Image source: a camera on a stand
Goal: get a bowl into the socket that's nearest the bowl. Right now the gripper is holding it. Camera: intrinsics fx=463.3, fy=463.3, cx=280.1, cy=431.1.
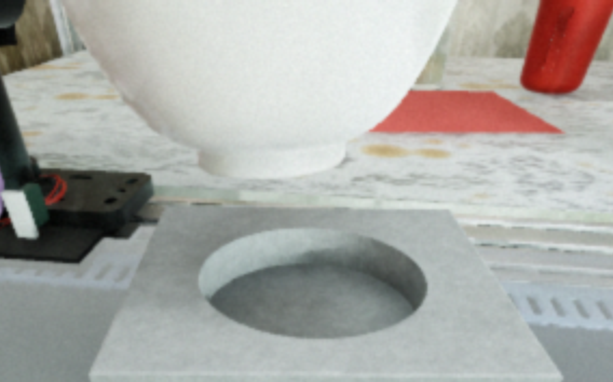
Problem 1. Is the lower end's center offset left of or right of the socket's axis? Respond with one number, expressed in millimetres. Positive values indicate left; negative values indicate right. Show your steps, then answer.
Lower end at (271, 160), socket at (312, 274)
Gap along the axis ≈ 35.5 mm
Pushed straight in, it lands at (271, 259)
Its miss has a component of 41.2 px left
Scale that way ≈ 2.56 px/mm
Offset = 41.2 / 2.56 = 16.1 mm
Final answer: 16.1

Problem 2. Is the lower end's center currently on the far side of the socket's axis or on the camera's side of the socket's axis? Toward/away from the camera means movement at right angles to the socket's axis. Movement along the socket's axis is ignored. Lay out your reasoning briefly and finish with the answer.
Lower end at (271, 160), socket at (312, 274)
Gap along the axis ≈ 35.5 mm
Pushed straight in, it lands at (271, 259)
Its miss has a component of 13.8 px away from the camera
Scale that way ≈ 1.19 px/mm
Offset = 13.8 / 1.19 = 11.6 mm
Final answer: Far side

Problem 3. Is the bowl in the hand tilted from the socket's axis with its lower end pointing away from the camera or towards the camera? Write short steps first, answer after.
If it were straight, the bowl would be seen about 75° from end-on
It's seen about 78° from end-on
Its tail end leans 78 - 75 = 3° away from the camera, so its lower end points towards the camera
Final answer: Towards

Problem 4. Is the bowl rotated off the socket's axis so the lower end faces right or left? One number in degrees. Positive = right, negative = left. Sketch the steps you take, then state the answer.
Lower end at (271, 160)
30 mm back along its center line: (265, 47)
If it were straight, that would be at (270, 47)
The difference has a component of 5.7 px left
At about 3.33 px/mm, that's 5.7 / 3.33 = 1.7 mm
Its tail end leans asin(1.7 / 30) = 3° that way, so its lower end points right
Final answer: 3
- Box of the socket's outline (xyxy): [199, 228, 427, 339]
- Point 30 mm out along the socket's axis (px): (317, 189)
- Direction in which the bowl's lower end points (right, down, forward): [0.04, 0.74, 0.67]
